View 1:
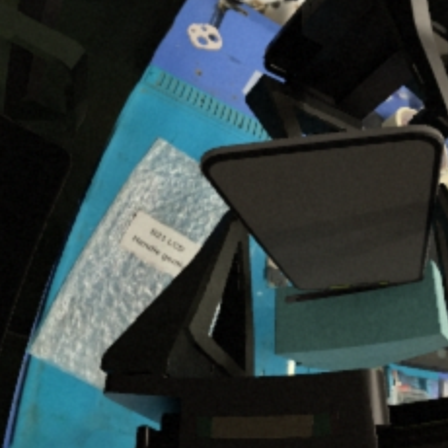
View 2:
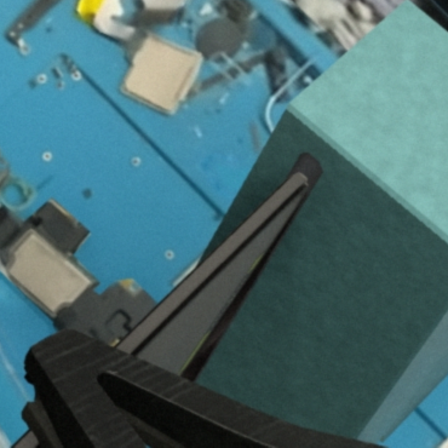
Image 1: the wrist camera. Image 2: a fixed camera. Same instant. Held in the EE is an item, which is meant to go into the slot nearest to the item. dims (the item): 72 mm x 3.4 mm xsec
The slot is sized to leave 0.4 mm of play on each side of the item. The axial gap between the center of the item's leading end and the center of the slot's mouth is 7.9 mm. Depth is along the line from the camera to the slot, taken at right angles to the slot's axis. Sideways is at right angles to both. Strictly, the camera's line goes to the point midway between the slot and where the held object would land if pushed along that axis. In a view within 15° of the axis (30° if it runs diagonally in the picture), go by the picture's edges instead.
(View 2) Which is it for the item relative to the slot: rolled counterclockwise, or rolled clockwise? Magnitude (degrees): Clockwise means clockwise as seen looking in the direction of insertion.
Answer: 0°
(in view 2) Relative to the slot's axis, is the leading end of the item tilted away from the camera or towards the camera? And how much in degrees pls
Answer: Away, 15°
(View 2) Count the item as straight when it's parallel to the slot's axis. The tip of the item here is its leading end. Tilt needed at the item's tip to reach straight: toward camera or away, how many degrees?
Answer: Toward, 15°
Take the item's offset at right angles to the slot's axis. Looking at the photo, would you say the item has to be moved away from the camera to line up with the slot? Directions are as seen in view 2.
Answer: Yes
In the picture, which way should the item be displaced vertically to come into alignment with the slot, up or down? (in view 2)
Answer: Down
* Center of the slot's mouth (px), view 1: (350, 289)
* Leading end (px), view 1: (359, 284)
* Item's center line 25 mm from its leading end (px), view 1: (355, 271)
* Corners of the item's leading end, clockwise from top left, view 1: (305, 285), (414, 276), (414, 282), (305, 291)
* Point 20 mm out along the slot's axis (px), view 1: (337, 279)
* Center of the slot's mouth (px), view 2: (232, 296)
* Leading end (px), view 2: (224, 297)
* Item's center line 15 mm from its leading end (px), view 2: (189, 333)
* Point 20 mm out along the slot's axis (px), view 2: (169, 355)
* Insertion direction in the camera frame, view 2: [0.56, -0.50, 0.66]
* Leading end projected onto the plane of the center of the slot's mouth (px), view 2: (248, 274)
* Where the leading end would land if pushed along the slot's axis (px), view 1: (364, 288)
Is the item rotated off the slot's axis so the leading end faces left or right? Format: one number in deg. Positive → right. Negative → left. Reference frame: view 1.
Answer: -15
